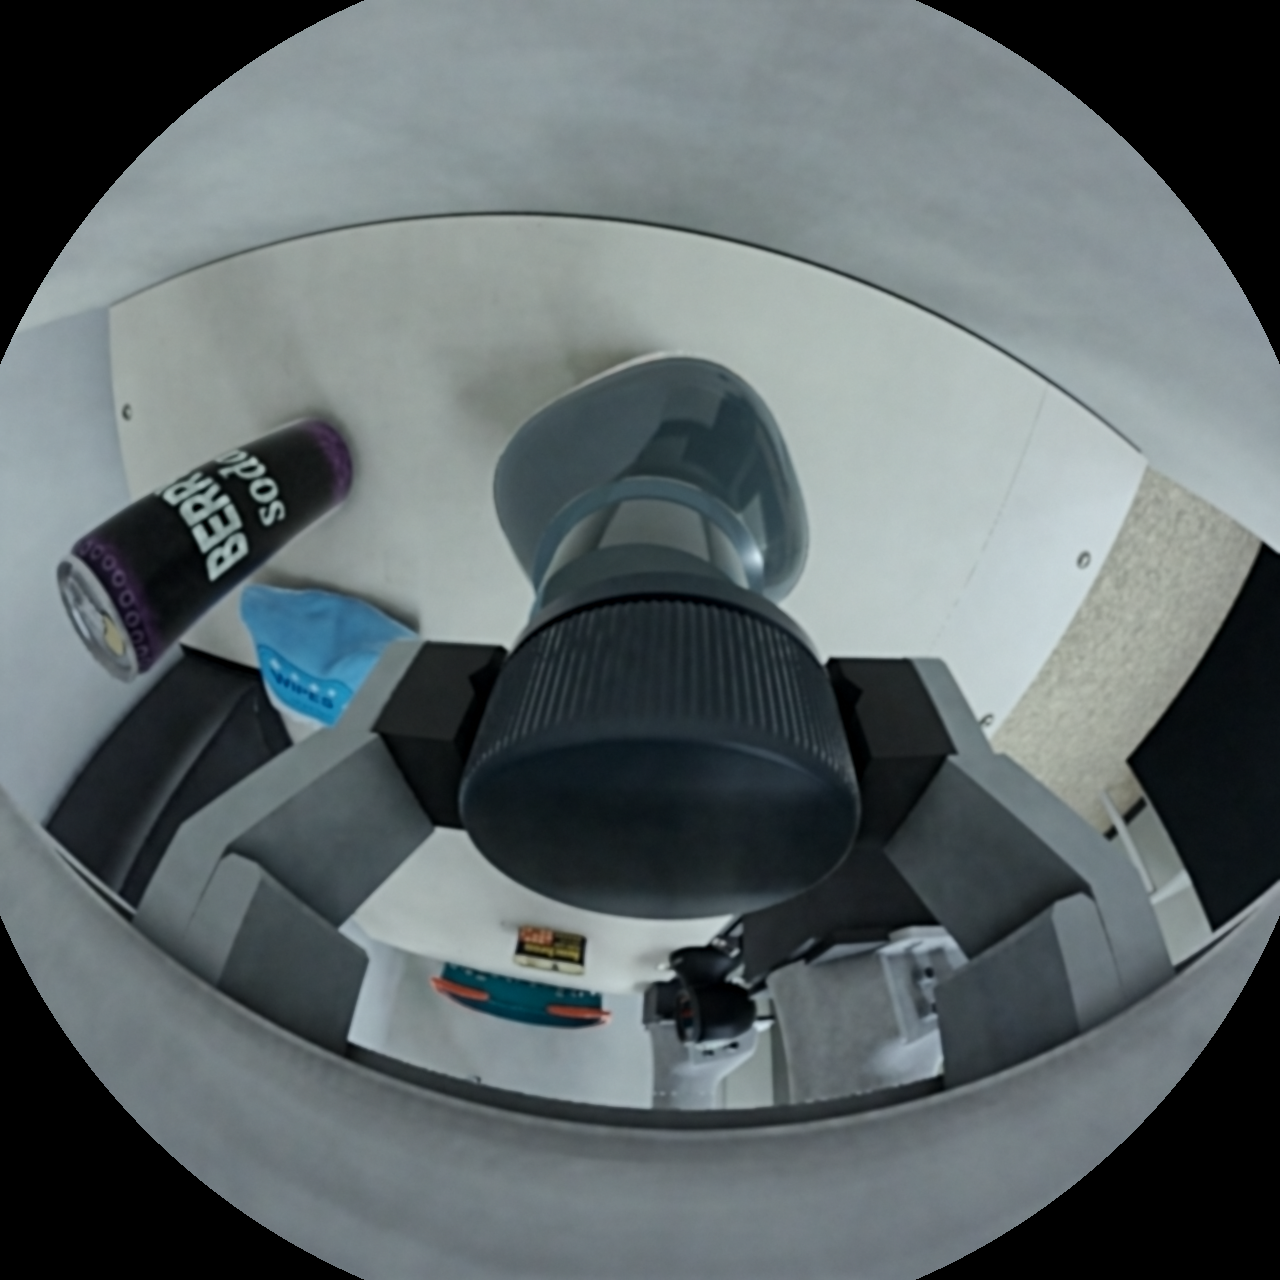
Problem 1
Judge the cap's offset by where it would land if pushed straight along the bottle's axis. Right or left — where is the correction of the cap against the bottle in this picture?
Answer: Left

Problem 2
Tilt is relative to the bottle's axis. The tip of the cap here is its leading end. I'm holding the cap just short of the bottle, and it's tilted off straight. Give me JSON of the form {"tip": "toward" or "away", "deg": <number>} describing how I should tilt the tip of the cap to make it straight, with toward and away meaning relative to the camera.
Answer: {"tip": "away", "deg": 2}
